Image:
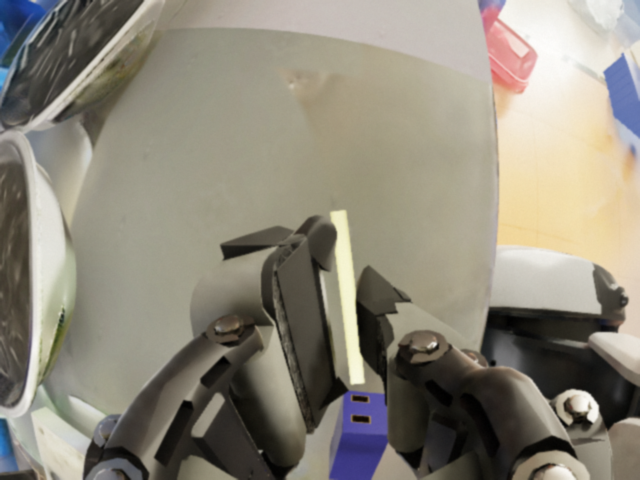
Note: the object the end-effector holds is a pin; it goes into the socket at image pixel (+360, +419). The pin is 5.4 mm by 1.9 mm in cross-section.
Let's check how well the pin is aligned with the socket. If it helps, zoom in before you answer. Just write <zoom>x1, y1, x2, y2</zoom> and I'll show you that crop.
<zoom>270, 300, 410, 440</zoom>
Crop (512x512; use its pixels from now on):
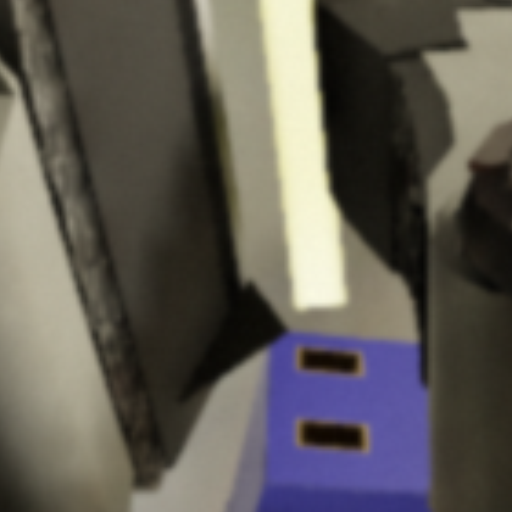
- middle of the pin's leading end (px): (320, 301)
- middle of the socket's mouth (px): (332, 435)
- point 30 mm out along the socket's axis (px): (387, 244)
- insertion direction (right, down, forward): [-0.12, 0.97, 0.21]
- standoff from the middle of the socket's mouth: 21.5 mm
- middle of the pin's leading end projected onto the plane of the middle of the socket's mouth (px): (286, 432)
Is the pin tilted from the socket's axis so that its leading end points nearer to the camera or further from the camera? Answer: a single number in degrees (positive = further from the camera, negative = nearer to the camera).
-3
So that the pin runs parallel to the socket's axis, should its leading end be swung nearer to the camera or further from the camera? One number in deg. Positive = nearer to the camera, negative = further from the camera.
-3
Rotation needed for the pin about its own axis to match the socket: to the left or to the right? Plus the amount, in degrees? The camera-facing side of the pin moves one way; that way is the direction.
Unclear from this view: probably between 7 deg left and 21 deg right. A closer look or another angle would help.
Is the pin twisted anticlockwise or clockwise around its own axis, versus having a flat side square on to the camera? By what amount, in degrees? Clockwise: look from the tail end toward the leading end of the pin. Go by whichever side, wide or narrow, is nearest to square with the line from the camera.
Can't tell exactly from this view: somewhere between 8 deg clockwise and 20 deg anticlockwise. I'd look again from closer, or from another side.
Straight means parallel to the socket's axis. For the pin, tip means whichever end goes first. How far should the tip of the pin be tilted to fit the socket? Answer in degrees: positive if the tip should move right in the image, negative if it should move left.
-16°
